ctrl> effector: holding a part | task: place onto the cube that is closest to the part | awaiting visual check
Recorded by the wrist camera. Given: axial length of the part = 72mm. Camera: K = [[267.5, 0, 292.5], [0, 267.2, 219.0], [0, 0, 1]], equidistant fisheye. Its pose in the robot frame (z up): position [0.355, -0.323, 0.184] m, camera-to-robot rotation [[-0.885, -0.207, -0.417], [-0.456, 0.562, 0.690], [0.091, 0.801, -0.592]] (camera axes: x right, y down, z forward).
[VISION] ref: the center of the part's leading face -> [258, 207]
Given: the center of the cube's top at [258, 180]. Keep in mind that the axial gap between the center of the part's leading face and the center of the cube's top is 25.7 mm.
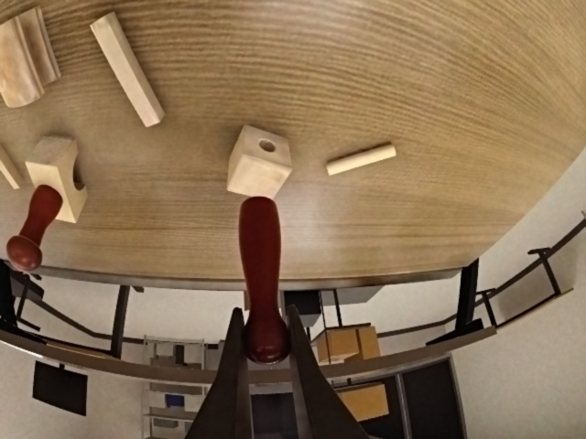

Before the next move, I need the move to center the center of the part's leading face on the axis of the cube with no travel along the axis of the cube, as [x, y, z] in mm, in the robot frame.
[-2.9, 7.1, 0.0]
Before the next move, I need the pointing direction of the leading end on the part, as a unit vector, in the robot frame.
[0.01, 0.02, -1.00]
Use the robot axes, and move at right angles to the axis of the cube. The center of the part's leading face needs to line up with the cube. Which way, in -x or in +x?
-x
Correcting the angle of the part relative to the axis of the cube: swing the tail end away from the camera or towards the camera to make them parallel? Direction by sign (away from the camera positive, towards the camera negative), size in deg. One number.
1
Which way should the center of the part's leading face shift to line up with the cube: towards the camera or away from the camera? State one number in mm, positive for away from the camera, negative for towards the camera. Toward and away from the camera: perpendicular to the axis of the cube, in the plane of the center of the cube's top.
8
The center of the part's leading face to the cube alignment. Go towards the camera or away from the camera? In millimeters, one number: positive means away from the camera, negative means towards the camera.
8
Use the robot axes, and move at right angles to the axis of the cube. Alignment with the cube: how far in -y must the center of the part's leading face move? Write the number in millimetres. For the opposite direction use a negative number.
-7
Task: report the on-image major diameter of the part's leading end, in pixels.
37
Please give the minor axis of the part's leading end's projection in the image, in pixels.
24
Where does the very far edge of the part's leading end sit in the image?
[258, 219]
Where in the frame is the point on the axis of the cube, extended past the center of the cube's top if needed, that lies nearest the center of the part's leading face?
[258, 217]
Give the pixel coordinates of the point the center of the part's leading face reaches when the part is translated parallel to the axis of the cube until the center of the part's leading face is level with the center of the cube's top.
[258, 171]
